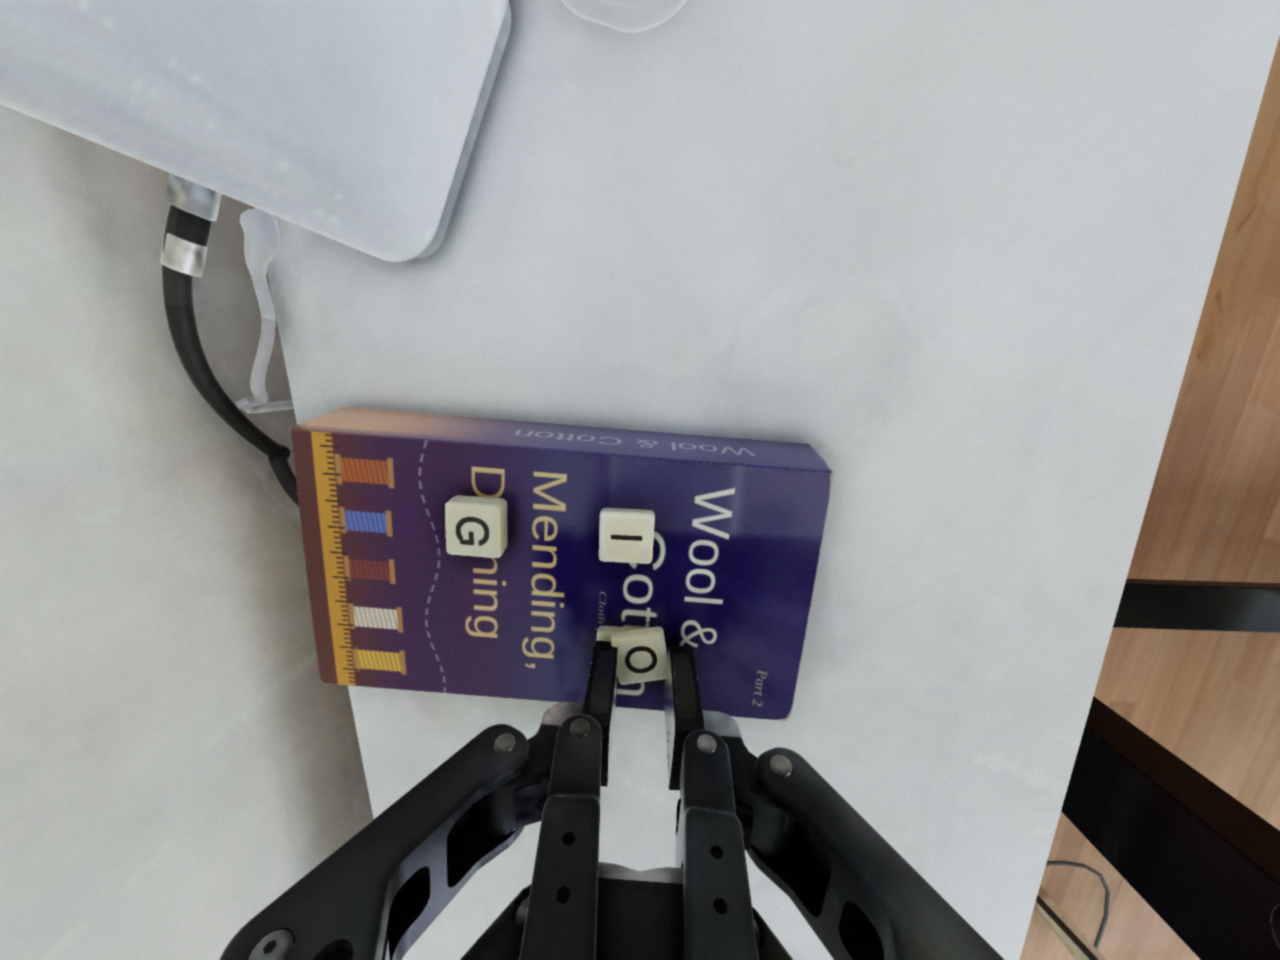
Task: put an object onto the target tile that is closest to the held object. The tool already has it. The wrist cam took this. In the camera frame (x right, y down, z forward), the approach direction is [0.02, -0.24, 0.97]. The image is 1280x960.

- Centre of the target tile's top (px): (620, 655)
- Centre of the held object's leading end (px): (640, 652)
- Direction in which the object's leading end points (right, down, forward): [0.01, -0.18, 0.98]
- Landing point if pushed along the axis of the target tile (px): (640, 649)
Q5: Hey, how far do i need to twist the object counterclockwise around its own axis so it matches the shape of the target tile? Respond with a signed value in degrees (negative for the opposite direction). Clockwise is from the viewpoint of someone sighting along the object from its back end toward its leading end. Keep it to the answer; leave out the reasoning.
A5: -14
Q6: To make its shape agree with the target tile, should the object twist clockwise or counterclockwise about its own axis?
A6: Clockwise
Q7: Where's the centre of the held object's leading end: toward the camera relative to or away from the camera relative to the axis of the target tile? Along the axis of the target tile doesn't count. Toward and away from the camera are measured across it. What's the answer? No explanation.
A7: Toward
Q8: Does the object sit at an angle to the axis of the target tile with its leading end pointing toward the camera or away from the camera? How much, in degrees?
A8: 3 degrees away
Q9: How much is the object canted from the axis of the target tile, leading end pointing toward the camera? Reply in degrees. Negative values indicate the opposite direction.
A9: -3
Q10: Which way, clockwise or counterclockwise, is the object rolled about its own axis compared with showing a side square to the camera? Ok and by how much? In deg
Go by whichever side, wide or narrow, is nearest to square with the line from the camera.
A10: 10 degrees counterclockwise
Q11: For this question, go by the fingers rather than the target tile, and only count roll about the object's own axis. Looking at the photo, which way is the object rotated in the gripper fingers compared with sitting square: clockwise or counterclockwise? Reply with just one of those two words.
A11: counterclockwise
